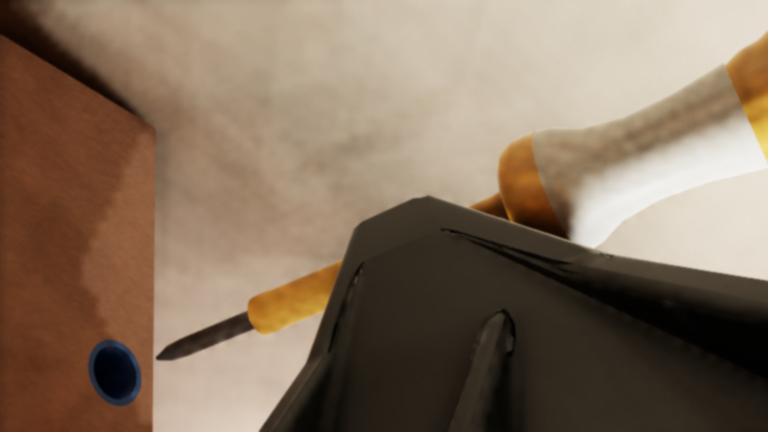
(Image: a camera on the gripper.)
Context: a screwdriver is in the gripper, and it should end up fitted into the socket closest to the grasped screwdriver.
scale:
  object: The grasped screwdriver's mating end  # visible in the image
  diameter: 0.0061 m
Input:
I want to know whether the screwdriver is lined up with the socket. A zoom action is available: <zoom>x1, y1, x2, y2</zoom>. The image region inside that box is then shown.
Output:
<zoom>10, 162, 280, 432</zoom>
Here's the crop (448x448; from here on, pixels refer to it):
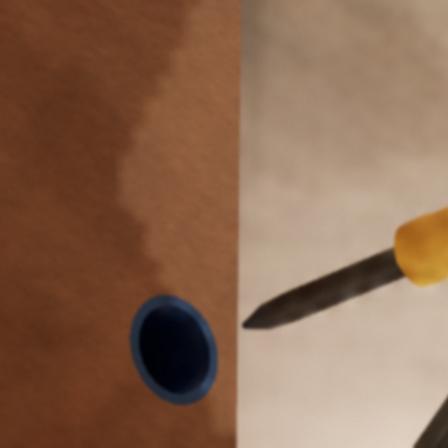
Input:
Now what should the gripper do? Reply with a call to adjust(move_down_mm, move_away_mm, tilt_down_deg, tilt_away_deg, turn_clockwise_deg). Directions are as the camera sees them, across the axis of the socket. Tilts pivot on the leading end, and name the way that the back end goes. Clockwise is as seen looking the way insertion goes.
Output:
adjust(-0.5, 0.4, 0, 0, 0)
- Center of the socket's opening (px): (175, 349)
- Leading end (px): (244, 325)
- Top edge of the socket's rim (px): (158, 306)
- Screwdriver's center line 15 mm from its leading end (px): (365, 276)
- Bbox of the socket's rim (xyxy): [138, 304, 210, 394]
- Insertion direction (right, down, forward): [-0.83, 0.37, 0.41]
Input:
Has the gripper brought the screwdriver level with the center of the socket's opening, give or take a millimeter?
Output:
No
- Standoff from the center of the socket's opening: 9.5 mm
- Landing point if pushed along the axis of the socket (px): (173, 355)
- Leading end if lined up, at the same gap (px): (245, 319)
